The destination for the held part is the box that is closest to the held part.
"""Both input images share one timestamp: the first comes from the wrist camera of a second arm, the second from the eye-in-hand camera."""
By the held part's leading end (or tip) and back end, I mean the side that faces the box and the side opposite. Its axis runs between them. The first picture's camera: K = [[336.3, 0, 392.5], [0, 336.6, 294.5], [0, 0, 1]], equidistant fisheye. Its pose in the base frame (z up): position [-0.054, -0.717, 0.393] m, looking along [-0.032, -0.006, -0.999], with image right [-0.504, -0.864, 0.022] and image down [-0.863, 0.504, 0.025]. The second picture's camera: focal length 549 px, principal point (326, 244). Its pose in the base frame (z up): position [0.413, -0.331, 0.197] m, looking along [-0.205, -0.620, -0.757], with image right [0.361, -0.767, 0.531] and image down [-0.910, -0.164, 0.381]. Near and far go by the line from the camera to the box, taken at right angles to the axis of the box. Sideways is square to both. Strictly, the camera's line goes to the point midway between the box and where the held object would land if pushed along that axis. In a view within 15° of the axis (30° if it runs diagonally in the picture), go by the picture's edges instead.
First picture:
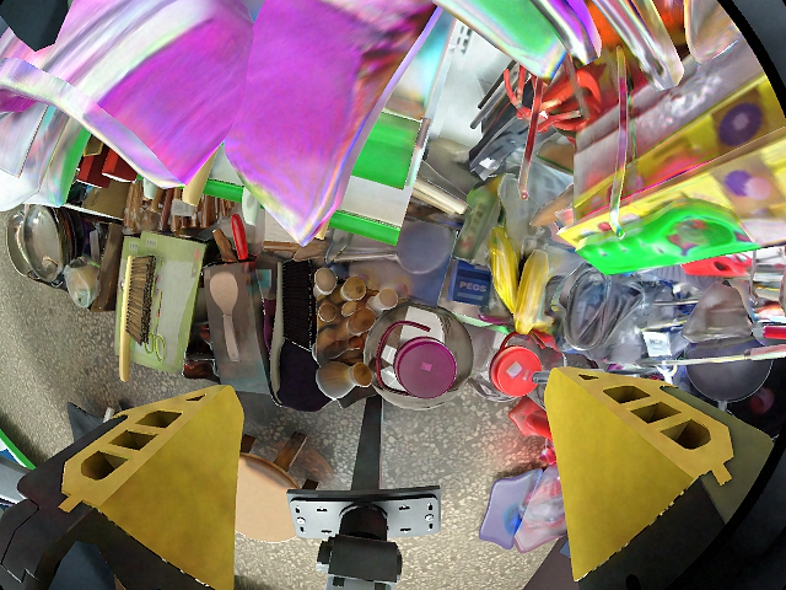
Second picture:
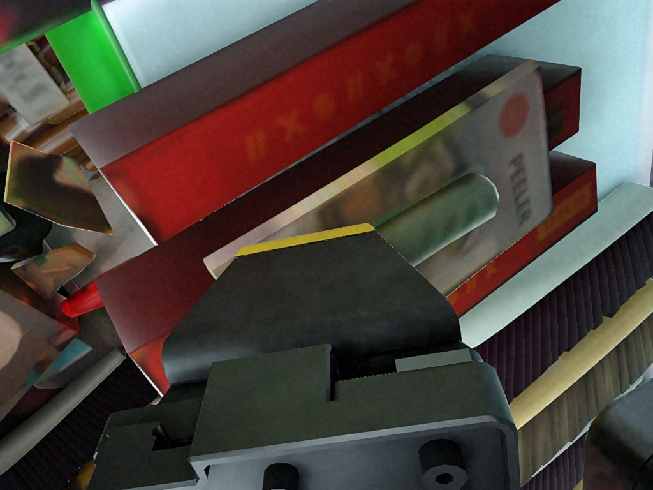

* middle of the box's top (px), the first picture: (104, 117)
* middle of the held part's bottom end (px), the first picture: (100, 116)
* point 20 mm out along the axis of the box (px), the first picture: (96, 112)
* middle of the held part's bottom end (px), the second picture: (408, 225)
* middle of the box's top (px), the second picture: (398, 220)
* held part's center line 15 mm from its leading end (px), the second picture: (436, 241)
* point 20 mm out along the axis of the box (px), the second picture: (435, 240)
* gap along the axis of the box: 8 mm
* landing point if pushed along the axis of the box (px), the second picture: (395, 218)
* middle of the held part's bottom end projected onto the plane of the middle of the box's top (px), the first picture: (103, 117)

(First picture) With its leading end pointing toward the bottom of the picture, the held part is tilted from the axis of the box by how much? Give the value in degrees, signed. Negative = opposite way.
-1

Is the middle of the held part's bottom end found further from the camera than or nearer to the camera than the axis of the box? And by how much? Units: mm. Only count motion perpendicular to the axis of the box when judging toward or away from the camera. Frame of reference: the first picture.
further, 1 mm

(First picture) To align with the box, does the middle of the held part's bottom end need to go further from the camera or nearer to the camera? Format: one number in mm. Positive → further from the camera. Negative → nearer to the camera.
-1

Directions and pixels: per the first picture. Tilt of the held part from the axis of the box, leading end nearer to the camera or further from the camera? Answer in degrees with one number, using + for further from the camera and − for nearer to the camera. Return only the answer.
0

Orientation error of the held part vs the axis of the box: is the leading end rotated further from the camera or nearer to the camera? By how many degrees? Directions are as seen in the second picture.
further, 1°
